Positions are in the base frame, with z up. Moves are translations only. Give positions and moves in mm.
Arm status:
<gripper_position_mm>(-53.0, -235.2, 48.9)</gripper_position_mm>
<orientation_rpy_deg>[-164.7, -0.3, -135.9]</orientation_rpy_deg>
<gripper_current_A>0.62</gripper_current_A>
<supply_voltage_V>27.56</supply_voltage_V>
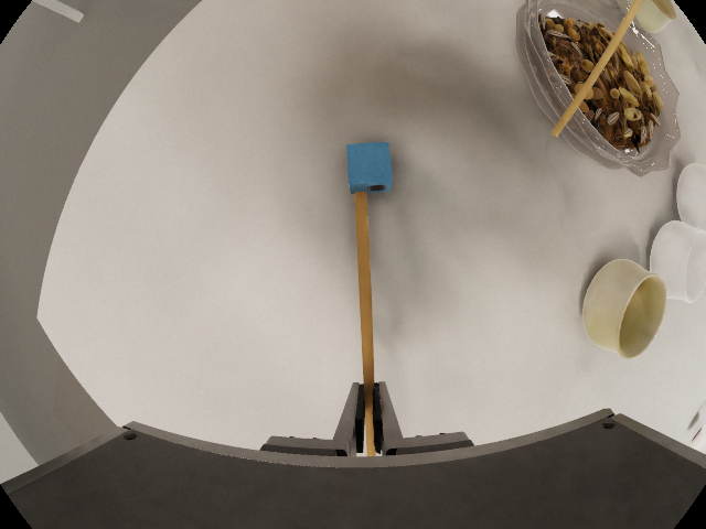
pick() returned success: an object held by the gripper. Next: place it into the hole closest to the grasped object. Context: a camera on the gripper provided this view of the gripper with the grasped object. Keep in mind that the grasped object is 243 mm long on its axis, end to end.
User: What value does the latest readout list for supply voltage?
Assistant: 27.56 V

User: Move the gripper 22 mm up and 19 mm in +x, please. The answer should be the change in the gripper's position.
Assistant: (19.0, 0.0, 22.0)
